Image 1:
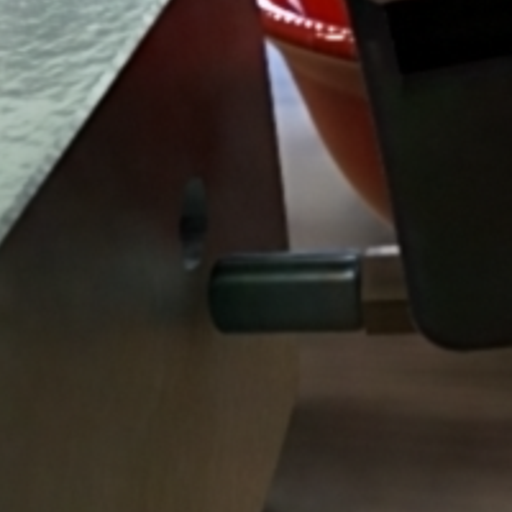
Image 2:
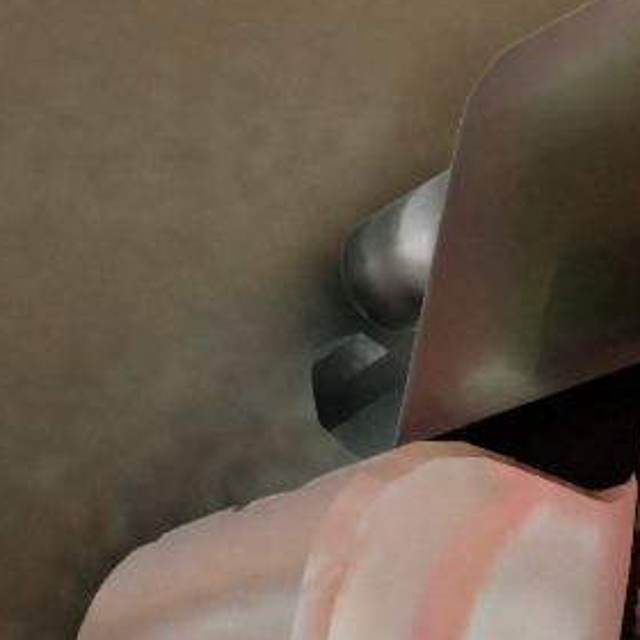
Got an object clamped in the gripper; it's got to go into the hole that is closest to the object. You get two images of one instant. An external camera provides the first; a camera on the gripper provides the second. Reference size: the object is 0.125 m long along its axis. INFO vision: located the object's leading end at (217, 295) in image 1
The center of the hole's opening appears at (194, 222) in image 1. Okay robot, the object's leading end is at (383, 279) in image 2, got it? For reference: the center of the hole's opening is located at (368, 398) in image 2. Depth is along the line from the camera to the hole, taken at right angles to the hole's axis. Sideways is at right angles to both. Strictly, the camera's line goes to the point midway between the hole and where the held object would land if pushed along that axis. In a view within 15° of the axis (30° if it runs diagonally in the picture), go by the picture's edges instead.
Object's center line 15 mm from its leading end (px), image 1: (392, 289)
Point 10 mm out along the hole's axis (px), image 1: (314, 228)
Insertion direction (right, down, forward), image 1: [-0.89, -0.03, 0.46]
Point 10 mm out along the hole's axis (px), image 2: (485, 322)
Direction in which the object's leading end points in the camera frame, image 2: [-0.68, 0.38, 0.63]
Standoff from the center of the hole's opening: 1 mm
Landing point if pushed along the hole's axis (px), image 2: (370, 288)
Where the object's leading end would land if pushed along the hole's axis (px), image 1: (202, 294)

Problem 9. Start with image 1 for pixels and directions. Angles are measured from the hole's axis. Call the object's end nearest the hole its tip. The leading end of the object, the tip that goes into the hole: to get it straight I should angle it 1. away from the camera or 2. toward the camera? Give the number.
2

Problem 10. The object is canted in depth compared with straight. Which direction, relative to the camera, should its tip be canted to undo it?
Toward the camera

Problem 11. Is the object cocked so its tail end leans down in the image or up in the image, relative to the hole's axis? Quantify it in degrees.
Up, 5 degrees

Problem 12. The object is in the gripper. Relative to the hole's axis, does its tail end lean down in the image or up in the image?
Up

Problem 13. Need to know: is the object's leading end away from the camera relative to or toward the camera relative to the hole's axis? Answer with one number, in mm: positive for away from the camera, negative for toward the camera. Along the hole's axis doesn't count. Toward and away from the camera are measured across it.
4

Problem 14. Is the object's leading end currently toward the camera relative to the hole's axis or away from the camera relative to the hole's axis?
Away
